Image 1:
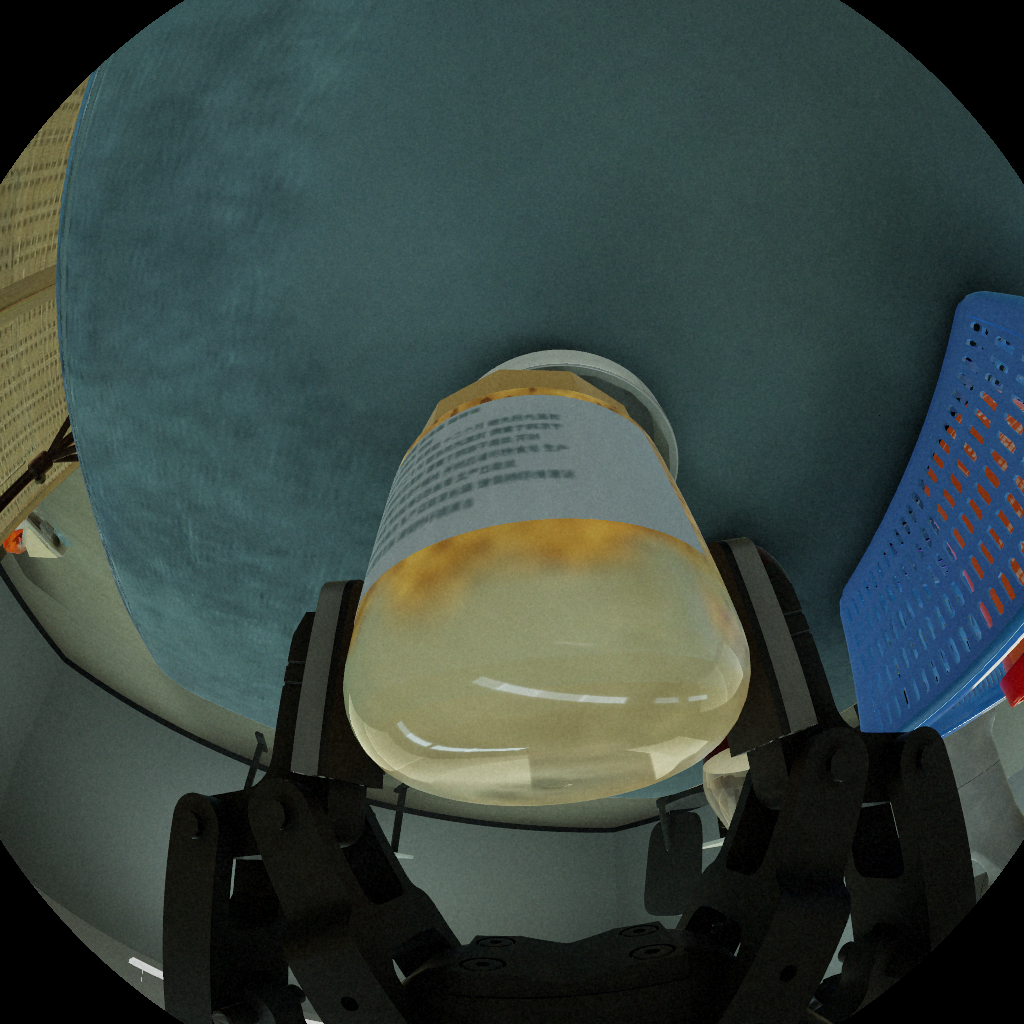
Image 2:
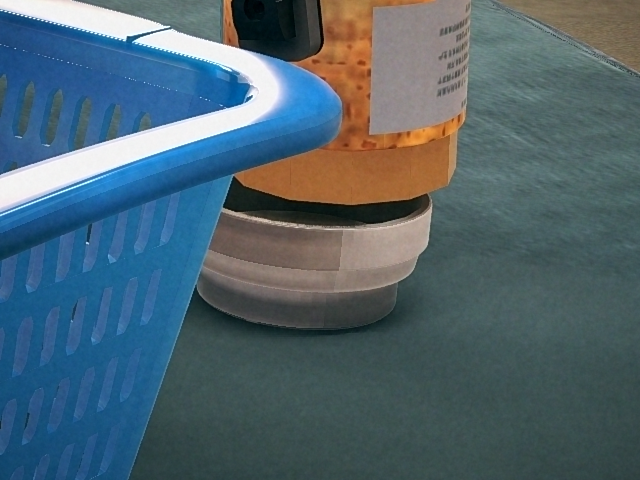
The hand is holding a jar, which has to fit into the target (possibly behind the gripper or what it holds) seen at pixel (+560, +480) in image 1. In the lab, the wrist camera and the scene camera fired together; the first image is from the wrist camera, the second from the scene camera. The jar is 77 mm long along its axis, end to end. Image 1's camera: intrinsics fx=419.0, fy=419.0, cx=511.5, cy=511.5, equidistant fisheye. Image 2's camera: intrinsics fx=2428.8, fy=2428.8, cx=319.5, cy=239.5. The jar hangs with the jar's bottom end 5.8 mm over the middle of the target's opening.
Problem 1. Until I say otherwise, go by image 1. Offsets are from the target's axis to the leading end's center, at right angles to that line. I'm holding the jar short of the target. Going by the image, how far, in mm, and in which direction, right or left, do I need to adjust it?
9.0 mm, right
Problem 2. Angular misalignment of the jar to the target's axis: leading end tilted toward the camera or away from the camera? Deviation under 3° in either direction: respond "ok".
ok
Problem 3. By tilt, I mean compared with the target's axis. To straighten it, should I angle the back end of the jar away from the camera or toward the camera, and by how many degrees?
Toward the camera, 2 degrees
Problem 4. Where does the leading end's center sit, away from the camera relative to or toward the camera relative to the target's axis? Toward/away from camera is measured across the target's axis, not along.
toward
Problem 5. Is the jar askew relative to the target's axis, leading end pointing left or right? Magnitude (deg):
left, 4°
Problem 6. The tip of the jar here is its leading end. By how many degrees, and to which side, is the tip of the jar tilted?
4° to the left
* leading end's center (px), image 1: (528, 477)
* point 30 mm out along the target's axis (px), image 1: (567, 554)
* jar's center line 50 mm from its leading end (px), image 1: (543, 640)
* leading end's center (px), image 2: (341, 167)
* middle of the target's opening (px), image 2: (305, 188)
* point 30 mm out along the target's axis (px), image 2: (314, 82)
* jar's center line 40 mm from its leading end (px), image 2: (345, 25)
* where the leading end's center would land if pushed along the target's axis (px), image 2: (339, 187)
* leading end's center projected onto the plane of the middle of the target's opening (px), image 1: (528, 465)
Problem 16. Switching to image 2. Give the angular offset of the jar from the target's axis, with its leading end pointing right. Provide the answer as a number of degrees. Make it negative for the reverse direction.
4
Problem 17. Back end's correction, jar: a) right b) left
a
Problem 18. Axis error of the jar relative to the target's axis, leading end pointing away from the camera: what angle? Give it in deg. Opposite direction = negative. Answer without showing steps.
2
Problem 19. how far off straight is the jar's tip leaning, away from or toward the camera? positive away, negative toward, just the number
+2°
